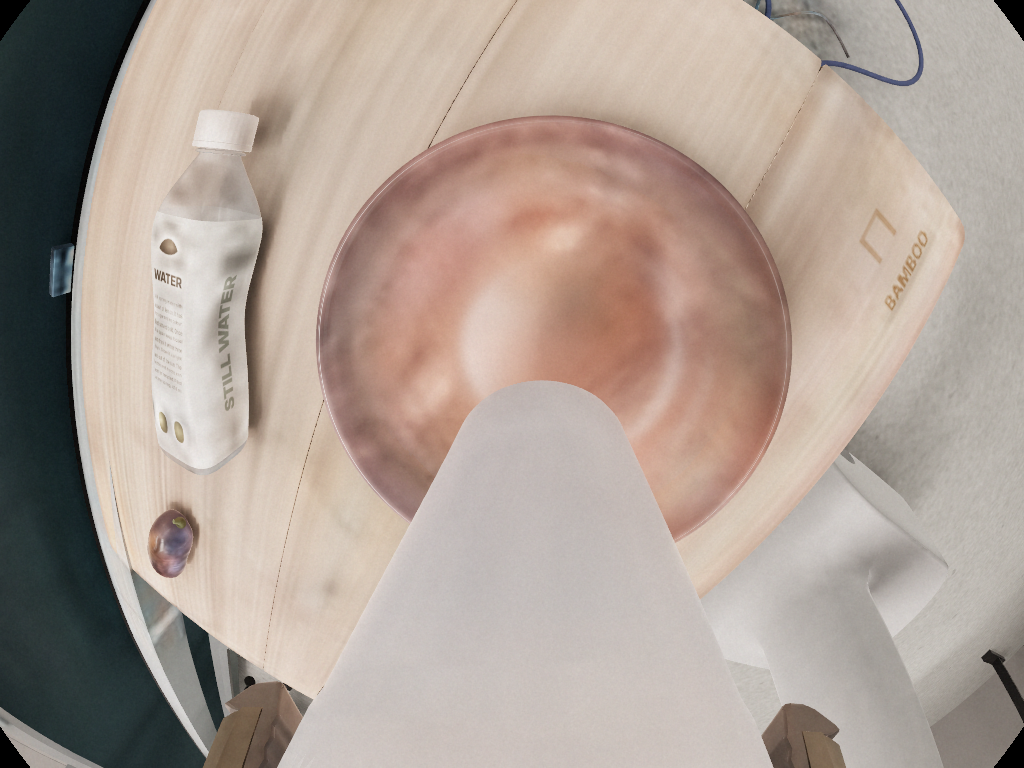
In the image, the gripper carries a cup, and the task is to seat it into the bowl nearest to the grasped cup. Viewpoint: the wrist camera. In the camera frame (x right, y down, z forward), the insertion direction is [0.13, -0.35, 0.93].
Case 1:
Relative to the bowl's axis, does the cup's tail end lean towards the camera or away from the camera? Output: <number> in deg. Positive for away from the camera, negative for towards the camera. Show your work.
If it were straight, the cup would be seen about 30° from end-on
It's seen about 41° from end-on
Its tail end leans 41 - 30 = 11° away from the camera, so its leading end points towards the camera
Answer: +11
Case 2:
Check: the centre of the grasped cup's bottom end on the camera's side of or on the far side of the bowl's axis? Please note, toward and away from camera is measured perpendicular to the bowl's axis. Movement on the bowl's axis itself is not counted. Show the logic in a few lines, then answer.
Leading end at (542, 449), bowl at (548, 386)
Gap along the axis ≈ 20.0 mm
Pushed straight in, it lands at (545, 425)
Its miss has a component of 38.6 px away from the camera
Scale that way ≈ 2.26 px/mm
Offset = 38.6 / 2.26 = 17.1 mm
Answer: Far side
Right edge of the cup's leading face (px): (622, 455)
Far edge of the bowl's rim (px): (521, 567)
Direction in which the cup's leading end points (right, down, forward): [0.06, -0.54, 0.84]
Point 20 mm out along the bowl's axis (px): (545, 407)
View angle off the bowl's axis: 21 degrees
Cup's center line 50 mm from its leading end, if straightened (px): (528, 539)
